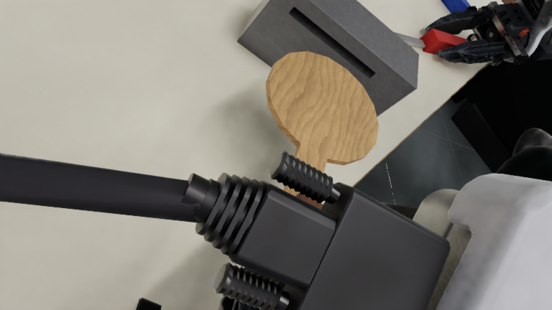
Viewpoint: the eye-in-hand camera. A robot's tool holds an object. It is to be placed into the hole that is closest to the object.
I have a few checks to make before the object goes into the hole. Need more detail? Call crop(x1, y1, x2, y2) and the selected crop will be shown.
crop(190, 0, 480, 290)
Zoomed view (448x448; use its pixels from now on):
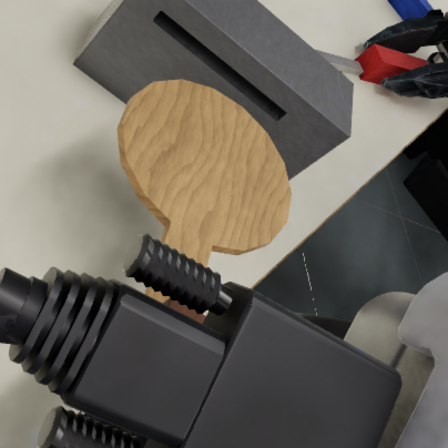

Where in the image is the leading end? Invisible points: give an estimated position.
(225, 100)

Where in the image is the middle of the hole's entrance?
(221, 68)

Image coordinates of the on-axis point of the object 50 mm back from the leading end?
(199, 196)

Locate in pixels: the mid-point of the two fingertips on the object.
(158, 371)

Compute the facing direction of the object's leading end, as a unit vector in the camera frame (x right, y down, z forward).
[0.25, -0.76, 0.60]

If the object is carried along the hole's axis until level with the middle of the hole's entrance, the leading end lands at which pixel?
(238, 49)

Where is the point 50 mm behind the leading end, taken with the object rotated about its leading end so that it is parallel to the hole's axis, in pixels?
(201, 188)

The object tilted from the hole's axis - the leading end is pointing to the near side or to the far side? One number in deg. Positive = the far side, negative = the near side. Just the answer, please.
-4

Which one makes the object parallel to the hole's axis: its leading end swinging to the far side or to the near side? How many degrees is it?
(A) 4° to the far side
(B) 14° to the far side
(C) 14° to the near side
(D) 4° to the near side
A

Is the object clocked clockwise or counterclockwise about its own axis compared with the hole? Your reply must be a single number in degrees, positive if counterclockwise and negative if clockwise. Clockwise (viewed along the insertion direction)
6

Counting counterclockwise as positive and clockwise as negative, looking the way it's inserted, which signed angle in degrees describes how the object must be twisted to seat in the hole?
-6°

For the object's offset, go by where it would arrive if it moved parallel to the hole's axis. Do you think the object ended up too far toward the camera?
Yes

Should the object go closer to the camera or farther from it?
Farther
